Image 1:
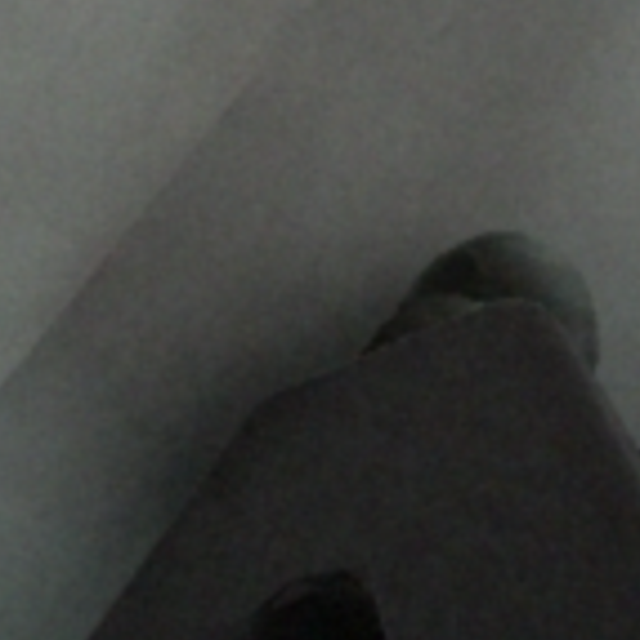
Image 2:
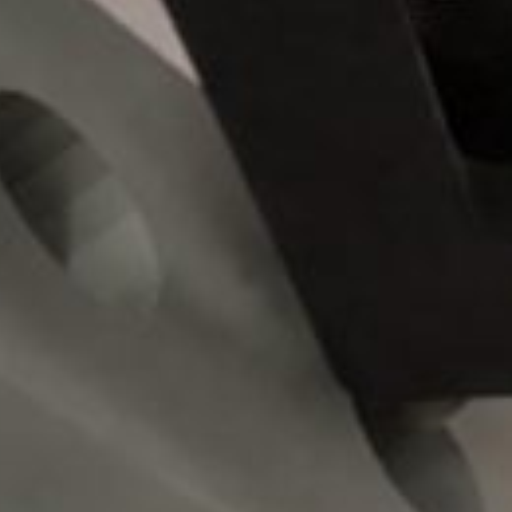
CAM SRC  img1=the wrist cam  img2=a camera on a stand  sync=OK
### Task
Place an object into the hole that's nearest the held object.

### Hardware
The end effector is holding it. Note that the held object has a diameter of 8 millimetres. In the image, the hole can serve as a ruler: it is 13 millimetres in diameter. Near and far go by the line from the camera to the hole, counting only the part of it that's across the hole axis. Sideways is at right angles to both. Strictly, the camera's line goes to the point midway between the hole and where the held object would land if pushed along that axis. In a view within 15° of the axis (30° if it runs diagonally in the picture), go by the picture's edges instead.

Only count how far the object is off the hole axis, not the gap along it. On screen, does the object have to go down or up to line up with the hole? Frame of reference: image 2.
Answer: Down

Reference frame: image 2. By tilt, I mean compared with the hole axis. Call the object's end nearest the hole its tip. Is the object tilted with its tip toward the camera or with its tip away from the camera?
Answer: It's tilted 7.8° with its tip away from the camera.

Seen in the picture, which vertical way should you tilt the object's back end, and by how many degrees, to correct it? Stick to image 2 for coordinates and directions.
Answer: Down, 7.1°

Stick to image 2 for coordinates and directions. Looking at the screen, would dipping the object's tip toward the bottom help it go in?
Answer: No
